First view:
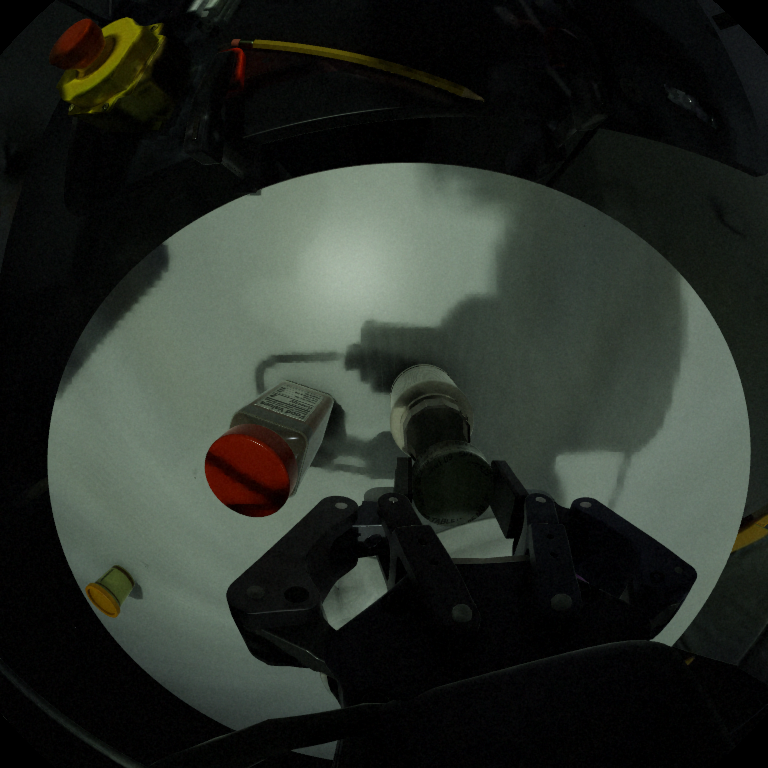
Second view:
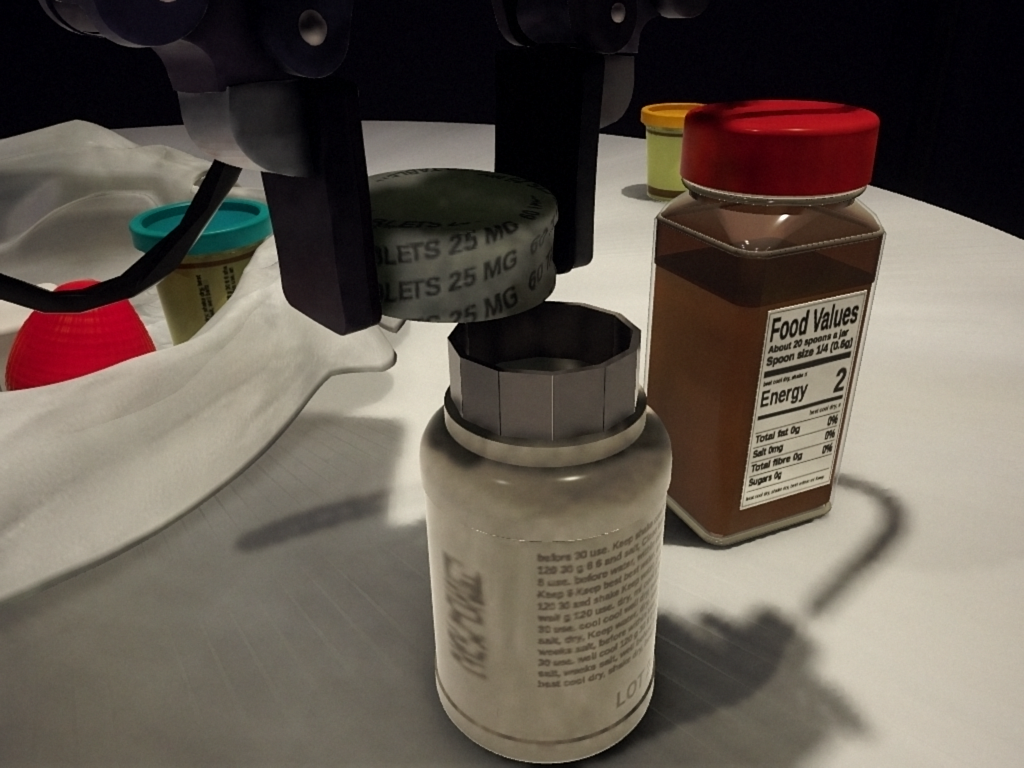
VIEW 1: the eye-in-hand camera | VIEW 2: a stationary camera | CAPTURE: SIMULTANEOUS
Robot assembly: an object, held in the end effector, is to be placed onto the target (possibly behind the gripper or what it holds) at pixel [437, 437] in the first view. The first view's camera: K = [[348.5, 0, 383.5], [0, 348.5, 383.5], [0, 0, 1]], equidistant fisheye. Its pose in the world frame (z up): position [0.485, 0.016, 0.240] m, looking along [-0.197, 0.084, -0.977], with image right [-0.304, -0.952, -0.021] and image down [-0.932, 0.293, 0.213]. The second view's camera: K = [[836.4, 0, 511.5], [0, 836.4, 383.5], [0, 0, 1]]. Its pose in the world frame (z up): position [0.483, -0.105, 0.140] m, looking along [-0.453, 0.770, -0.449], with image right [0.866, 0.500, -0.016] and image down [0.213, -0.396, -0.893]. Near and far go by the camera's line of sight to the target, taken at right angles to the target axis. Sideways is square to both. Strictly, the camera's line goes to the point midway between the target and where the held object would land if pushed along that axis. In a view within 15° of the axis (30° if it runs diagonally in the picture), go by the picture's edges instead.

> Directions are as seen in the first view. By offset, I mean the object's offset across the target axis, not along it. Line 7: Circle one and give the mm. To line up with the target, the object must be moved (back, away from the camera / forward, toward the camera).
Forward, toward the camera, 19.8 mm
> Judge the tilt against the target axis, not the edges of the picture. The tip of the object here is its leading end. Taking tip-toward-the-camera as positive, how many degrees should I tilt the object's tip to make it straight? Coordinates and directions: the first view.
3 degrees
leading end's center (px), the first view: (450, 478)
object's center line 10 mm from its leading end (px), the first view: (453, 486)
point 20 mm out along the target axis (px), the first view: (443, 454)
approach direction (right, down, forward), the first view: [0.02, -0.21, 0.98]
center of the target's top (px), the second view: (544, 332)
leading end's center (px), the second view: (446, 277)
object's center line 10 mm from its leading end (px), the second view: (446, 223)
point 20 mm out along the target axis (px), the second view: (544, 220)
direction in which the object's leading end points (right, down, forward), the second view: [-0.03, 0.88, 0.48]
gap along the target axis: 7.1 mm
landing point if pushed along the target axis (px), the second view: (448, 313)
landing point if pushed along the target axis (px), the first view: (448, 471)
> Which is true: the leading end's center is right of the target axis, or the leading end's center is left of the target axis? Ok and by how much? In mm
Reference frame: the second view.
left, 17.0 mm
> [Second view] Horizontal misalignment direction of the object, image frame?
left
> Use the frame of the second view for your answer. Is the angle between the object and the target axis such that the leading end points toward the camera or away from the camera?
away
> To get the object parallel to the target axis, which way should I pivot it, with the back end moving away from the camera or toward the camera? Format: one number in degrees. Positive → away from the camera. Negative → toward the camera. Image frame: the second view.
2
